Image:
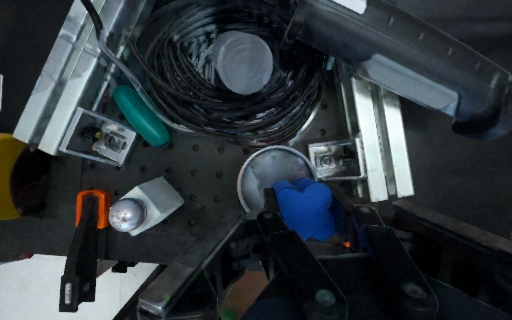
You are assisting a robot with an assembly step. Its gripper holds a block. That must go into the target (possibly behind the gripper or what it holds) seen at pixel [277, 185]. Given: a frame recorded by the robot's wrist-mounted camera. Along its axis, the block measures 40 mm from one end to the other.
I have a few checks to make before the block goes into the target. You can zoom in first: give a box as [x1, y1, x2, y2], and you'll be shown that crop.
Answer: [220, 120, 410, 310]
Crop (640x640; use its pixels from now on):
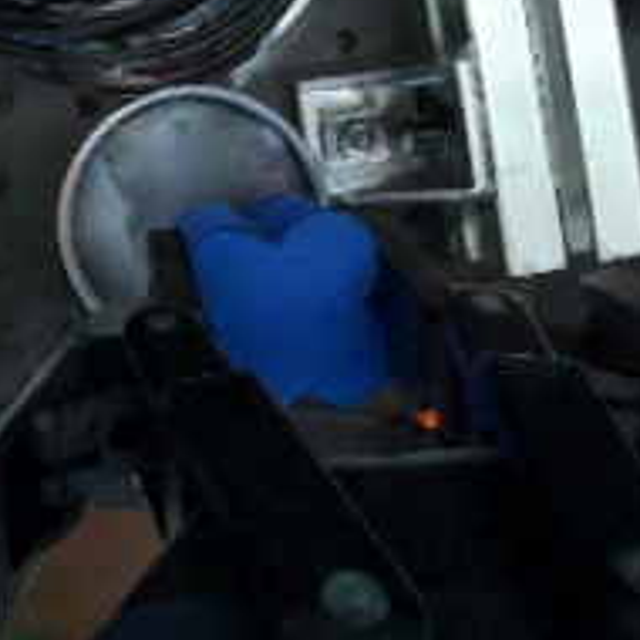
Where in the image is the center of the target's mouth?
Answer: (194, 221)
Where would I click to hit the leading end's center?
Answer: (251, 277)
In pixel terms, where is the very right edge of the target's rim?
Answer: (315, 221)
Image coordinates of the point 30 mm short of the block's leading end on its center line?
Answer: (277, 304)
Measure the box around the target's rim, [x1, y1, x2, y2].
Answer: [73, 100, 315, 342]
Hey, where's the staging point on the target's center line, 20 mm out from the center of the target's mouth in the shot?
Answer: (205, 233)
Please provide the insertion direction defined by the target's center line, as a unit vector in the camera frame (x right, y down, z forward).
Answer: [-0.02, -0.02, 1.00]
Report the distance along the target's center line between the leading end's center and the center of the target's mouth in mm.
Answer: Unclear from nearly end-on: about 0 to 20 mm. A look from the side would help.
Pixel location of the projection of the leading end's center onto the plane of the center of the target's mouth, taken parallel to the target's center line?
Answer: (247, 273)
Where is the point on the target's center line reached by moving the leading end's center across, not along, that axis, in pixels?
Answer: (196, 223)
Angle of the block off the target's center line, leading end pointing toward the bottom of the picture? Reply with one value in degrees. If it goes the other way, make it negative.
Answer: 1
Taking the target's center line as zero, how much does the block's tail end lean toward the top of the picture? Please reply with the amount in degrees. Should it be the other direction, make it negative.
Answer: 1
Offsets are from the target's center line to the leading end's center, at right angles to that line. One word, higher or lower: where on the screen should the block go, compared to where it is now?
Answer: higher
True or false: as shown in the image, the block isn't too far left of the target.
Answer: True
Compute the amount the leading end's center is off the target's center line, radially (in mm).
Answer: 18 mm
